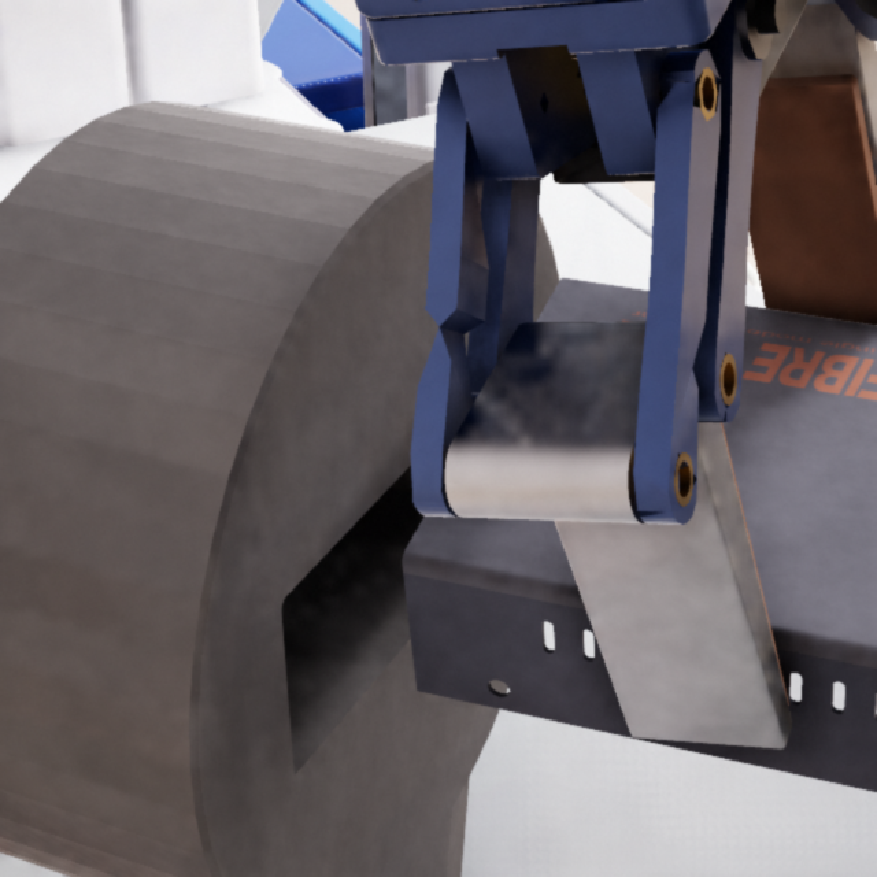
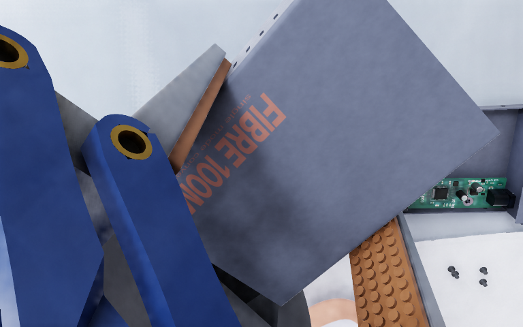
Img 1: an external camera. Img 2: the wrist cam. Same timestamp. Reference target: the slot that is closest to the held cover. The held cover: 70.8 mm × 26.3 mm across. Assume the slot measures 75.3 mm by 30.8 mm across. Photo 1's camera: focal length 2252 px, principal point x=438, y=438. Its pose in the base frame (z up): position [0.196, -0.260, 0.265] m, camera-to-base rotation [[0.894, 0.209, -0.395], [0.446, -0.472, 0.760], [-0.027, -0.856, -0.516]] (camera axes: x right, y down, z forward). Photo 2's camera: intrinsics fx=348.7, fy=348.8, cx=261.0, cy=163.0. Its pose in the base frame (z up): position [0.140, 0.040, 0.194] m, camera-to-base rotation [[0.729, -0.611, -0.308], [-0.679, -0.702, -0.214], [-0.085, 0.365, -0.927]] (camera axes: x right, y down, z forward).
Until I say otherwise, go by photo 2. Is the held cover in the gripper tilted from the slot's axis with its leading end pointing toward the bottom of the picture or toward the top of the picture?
Down
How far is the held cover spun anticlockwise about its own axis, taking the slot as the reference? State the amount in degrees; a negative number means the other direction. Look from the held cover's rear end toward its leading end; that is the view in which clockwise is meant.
8
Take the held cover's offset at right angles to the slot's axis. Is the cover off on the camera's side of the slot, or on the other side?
the camera's side
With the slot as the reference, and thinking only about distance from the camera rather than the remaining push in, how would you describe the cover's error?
Closer to the camera than the target
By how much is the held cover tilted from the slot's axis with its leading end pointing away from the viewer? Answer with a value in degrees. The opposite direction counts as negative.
2
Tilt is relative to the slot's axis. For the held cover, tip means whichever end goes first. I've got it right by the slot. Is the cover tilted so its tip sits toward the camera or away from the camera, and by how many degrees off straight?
Tip away from the camera, 2°
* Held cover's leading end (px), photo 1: x=493, y=472
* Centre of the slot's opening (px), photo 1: x=408, y=555
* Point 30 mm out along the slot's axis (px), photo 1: x=587, y=601
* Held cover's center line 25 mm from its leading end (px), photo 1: x=650, y=501
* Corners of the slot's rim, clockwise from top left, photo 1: x=510, y=359, x=512, y=517, x=294, y=776, x=280, y=602
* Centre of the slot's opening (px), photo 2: x=219, y=249
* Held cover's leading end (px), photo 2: x=212, y=237
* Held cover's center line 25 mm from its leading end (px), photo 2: x=255, y=195
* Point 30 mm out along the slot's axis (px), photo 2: x=271, y=210
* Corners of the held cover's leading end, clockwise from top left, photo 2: x=143, y=167, x=278, y=259, x=282, y=307, x=120, y=205
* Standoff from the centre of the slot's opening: 10 mm
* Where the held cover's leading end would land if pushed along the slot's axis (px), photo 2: x=195, y=250
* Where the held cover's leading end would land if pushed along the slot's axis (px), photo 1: x=436, y=458
